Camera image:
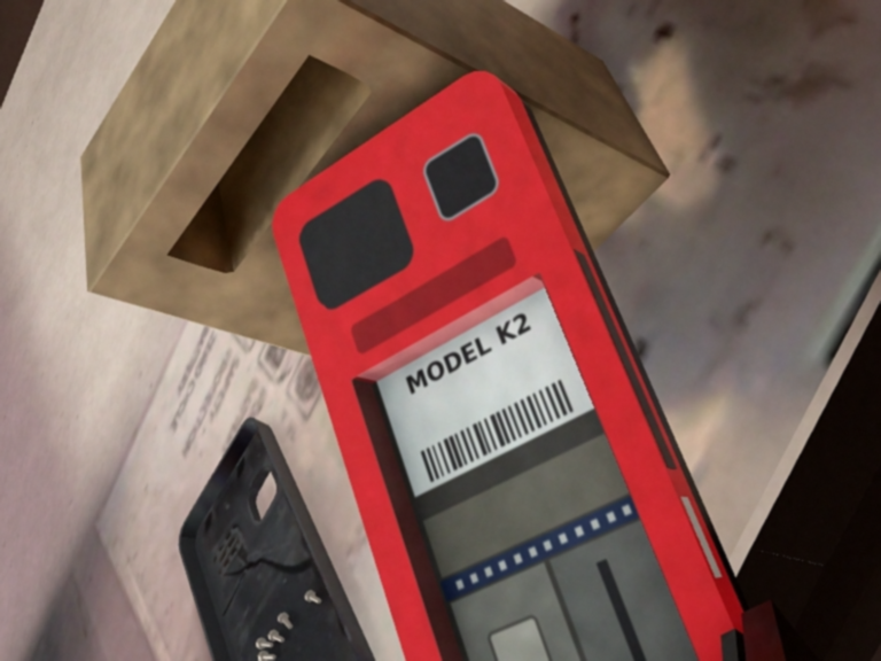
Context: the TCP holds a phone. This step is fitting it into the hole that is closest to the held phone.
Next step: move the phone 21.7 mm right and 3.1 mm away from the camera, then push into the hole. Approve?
No. That move goes the wrong way. Swing the phone's tail end 3° left and 18° towards the camera, pivoting on its leading end. Roll it 14° counterclockwise, as seen from its tail end. Move the phone 21.7 mm left and 3.1 mm away from the camera. Then push it straight in.

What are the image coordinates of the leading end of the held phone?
[392, 149]

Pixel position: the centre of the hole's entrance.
[266, 174]

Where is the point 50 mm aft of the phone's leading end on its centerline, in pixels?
[492, 419]

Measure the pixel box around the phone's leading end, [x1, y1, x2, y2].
[271, 63, 517, 224]

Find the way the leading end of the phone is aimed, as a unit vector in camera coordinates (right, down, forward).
[-0.32, -0.88, 0.36]

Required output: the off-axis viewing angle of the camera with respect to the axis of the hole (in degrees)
40°

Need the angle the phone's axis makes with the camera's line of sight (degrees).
59°

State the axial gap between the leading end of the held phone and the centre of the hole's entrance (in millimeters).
5.9 mm

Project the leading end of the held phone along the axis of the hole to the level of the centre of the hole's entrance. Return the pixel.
[385, 128]

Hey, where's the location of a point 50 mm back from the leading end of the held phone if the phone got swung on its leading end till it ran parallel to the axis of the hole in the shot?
[471, 377]
